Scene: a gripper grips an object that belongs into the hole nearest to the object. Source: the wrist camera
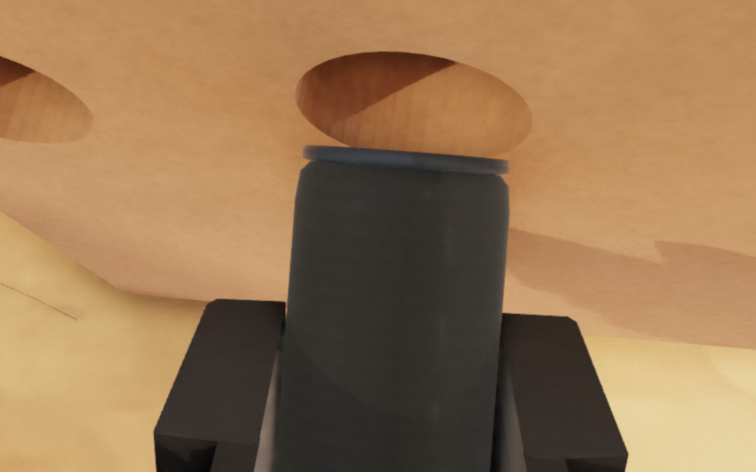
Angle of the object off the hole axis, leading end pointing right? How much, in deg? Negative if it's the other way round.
-4
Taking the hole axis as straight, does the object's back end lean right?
Yes
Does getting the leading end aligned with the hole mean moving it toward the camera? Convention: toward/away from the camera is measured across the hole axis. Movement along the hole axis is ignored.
No
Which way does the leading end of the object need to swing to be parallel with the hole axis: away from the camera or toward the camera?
Away
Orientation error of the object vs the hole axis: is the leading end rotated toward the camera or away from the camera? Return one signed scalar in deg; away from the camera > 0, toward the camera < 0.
-23
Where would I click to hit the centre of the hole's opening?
x=412, y=114
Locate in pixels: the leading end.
x=406, y=152
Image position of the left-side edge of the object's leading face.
x=302, y=144
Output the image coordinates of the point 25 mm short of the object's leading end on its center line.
x=386, y=416
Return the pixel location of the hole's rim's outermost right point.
x=531, y=130
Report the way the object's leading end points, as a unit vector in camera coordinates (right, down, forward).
[0.08, -1.00, -0.01]
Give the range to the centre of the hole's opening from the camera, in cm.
9.0 cm
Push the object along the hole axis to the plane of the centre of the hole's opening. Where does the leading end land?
x=413, y=105
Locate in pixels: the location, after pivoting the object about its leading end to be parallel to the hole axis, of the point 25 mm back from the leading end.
x=367, y=422
